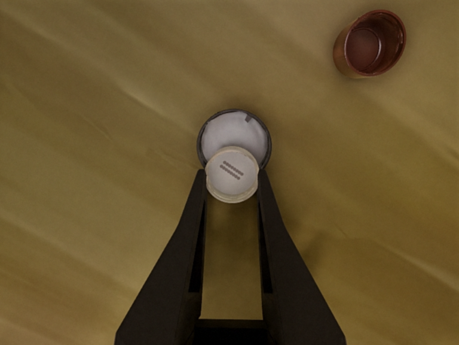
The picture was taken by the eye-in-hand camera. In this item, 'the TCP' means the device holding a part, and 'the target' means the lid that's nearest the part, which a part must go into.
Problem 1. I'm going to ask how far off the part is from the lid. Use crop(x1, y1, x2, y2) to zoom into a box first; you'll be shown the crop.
crop(150, 90, 370, 310)
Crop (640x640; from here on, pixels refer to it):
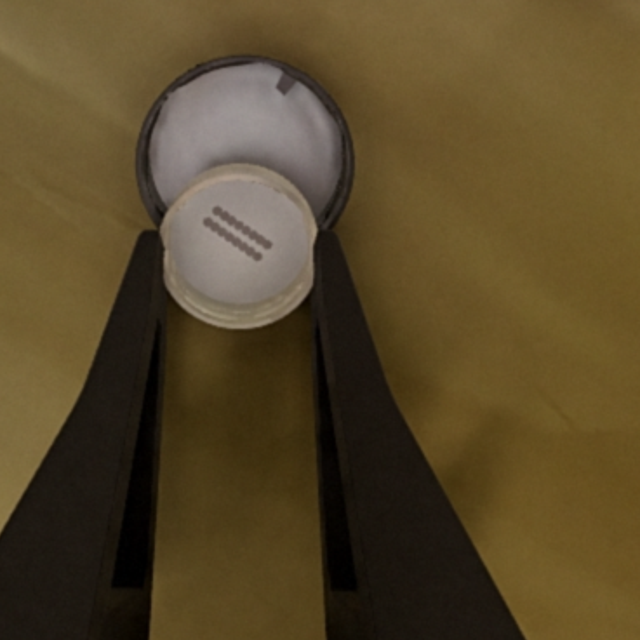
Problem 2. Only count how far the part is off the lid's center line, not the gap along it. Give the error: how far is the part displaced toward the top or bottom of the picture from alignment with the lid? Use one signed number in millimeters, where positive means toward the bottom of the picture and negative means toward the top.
+13.3 mm
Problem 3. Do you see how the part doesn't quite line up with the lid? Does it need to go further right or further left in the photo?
It needs to go further right.
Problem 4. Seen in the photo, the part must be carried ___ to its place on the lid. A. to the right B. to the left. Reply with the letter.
A
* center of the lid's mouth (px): (244, 168)
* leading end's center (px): (239, 236)
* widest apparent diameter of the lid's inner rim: 209 px
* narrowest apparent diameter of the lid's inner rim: 204 px
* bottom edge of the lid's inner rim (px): (243, 267)
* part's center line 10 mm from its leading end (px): (238, 252)
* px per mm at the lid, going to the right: 5.1
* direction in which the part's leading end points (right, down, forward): [0.03, -0.30, 0.95]
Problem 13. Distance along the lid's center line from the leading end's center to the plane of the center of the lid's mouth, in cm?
Hard to tell when looking along the axis: probably 0.00 to 1.20 cm. A look from the side would help.
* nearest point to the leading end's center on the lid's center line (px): (244, 170)
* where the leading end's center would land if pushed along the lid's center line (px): (239, 233)
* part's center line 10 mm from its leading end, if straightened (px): (238, 252)
